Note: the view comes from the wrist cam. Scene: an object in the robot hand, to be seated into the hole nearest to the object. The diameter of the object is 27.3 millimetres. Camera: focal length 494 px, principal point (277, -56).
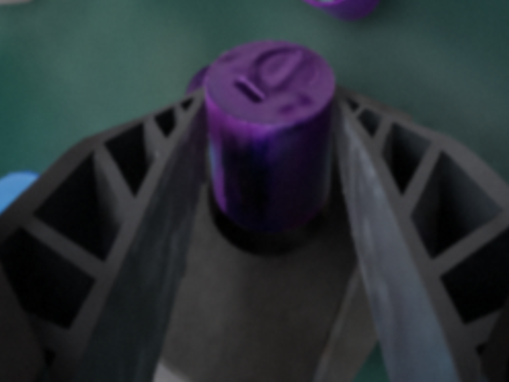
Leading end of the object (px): (271, 179)
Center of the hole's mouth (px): (268, 190)
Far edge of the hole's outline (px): (267, 136)
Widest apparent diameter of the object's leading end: 116 px
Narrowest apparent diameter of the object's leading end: 98 px
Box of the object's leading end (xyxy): [213, 135, 329, 233]
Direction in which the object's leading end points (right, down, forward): [0.01, 0.91, 0.41]
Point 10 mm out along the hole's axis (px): (268, 166)
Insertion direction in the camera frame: [0.00, 0.82, 0.57]
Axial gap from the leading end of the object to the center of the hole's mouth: 4 mm
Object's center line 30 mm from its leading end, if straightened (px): (270, 97)

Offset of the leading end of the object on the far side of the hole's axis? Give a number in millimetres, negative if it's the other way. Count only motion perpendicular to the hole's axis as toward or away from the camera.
0

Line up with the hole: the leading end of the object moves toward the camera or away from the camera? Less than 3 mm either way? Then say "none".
none

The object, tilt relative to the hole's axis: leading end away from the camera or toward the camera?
Toward

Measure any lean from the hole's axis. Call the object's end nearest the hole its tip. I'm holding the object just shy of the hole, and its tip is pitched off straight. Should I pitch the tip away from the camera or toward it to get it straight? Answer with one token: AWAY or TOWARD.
AWAY
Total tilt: 11°
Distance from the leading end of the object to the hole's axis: 1 mm
